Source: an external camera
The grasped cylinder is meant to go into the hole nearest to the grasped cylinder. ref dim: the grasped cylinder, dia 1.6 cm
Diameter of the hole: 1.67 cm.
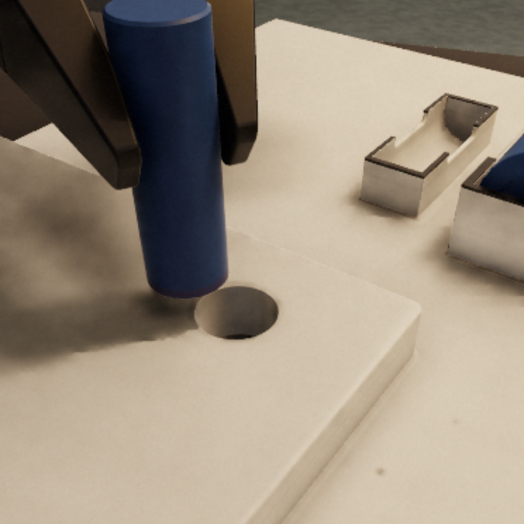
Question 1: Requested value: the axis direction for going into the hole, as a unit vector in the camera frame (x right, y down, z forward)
[-0.02, 0.73, 0.69]

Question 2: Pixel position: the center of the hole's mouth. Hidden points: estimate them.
x=236, y=311

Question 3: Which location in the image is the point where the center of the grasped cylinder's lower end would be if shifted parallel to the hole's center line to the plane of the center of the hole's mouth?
x=191, y=305

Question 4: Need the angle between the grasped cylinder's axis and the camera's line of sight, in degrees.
54.2 deg

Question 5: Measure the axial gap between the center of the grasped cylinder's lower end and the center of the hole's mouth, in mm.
7.8 mm

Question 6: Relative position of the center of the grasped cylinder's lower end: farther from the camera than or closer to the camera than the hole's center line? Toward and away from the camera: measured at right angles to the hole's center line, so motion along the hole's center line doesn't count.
farther

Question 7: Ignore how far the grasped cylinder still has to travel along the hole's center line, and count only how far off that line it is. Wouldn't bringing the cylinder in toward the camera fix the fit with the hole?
Yes

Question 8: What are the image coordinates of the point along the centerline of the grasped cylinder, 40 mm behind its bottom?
x=163, y=68

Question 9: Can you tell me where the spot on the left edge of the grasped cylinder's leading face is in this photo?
x=147, y=278

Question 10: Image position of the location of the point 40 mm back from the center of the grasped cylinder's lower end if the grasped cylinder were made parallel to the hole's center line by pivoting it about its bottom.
x=166, y=69

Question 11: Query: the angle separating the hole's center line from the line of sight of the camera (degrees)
50.2 deg

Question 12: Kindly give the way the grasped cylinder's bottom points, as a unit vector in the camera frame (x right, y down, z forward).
[0.00, 0.73, 0.68]

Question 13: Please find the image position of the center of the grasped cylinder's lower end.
x=188, y=275
